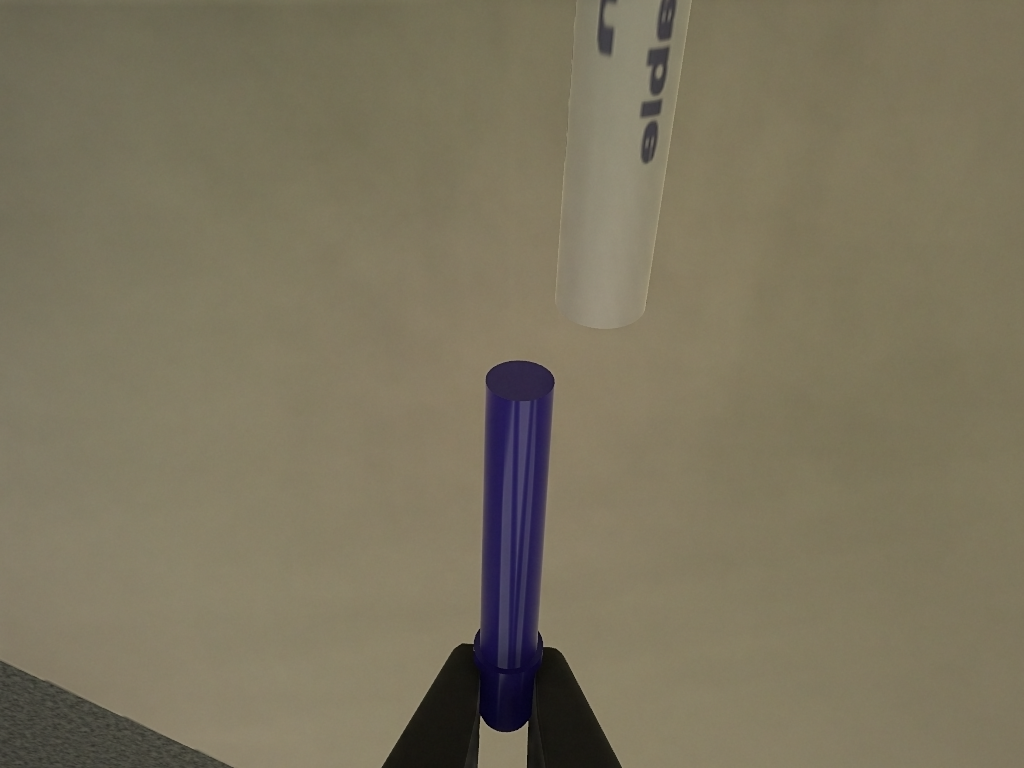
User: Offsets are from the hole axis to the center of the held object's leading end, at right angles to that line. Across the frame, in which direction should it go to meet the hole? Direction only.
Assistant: right

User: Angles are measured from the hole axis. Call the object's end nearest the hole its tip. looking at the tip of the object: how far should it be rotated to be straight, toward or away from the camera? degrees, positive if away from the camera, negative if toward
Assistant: -4°

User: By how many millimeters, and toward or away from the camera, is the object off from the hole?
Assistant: 8.0 mm toward the camera.

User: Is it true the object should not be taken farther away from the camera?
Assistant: No

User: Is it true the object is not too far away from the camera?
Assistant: Yes
